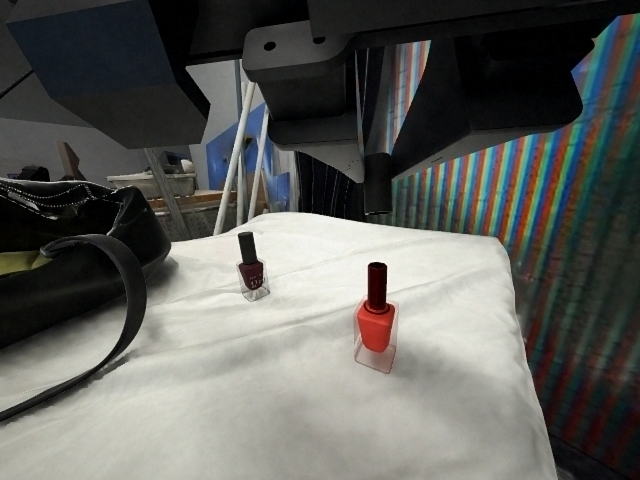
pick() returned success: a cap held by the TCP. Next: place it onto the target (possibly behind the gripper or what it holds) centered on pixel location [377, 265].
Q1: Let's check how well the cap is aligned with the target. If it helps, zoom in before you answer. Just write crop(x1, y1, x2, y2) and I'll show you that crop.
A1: crop(280, 120, 450, 290)
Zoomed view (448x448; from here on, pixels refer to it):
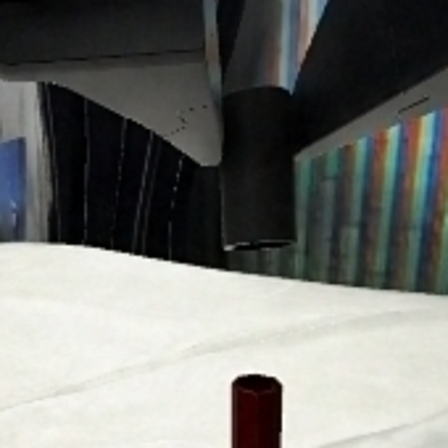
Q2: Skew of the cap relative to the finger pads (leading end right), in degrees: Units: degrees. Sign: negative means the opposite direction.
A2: 2
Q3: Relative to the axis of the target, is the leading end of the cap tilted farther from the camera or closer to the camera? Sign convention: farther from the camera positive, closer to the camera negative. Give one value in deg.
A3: -17
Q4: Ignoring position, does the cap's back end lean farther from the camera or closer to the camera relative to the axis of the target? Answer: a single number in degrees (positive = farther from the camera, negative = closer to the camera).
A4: 17
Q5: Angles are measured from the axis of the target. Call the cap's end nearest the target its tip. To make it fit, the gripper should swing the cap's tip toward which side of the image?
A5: Left
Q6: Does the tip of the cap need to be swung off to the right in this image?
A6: No.
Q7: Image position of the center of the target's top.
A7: [256, 383]
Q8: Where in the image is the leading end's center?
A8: [259, 246]
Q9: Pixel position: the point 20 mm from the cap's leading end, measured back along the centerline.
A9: [256, 161]
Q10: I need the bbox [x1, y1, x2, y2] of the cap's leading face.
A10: [223, 241, 297, 250]
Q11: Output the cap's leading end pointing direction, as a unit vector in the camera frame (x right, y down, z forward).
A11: [0.04, 1.00, 0.00]
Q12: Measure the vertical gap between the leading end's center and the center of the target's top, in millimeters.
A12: 35
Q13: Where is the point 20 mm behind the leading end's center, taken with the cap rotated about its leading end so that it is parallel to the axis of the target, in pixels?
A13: [261, 157]
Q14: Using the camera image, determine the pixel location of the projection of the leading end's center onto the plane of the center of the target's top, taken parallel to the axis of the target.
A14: [257, 382]
